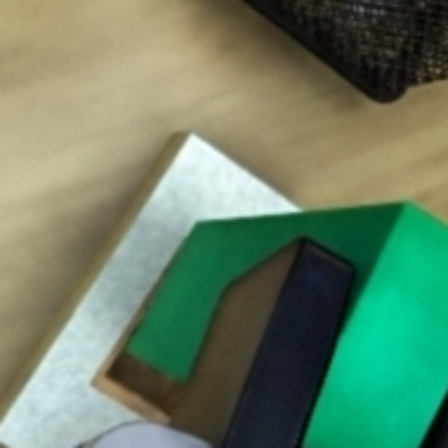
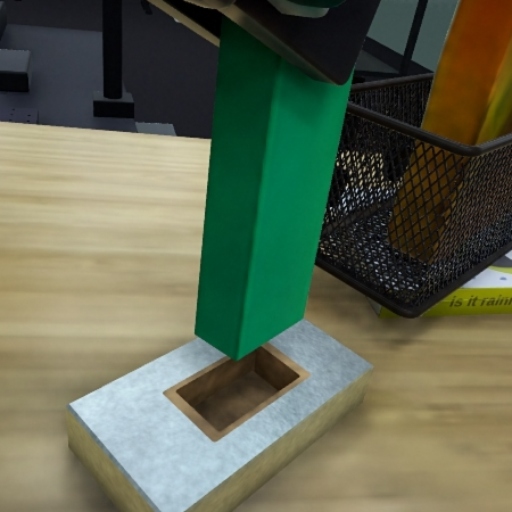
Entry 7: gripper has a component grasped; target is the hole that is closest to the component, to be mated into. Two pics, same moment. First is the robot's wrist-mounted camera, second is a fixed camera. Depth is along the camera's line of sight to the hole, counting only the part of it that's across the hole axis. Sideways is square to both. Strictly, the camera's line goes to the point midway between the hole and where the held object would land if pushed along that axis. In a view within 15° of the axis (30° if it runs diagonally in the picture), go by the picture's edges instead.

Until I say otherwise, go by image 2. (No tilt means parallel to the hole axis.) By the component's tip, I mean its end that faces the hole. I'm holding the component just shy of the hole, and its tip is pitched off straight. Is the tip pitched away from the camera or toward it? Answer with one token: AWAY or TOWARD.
TOWARD
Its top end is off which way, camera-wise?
Away from the camera.
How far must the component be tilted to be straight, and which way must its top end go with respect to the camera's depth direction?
4 degrees, top end toward the camera
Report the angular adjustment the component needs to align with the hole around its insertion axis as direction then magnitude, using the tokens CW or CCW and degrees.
CW 4
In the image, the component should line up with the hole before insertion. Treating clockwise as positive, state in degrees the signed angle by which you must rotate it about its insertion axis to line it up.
+4°
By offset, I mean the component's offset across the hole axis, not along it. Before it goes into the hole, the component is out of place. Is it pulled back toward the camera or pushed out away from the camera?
Pushed out
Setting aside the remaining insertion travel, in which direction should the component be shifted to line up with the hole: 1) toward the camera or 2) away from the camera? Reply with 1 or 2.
1
